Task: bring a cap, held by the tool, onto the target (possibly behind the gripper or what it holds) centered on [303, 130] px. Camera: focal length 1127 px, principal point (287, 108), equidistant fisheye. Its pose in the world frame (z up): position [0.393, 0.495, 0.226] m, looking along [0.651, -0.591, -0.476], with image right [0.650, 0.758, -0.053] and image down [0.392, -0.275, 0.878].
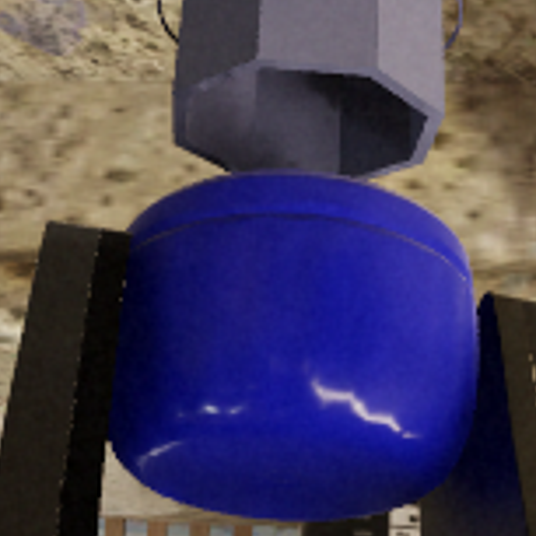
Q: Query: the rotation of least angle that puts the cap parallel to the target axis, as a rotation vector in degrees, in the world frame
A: [6, 6, 0]
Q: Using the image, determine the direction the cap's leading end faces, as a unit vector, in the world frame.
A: [0.11, -0.10, -0.99]
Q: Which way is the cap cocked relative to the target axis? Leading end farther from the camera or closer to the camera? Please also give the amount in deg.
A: 9° farther
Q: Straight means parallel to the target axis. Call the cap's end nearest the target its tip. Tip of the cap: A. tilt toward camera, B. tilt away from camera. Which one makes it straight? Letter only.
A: A
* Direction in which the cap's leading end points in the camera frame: [0.05, -0.80, 0.60]
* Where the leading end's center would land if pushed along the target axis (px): (300, 130)
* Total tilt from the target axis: 9°
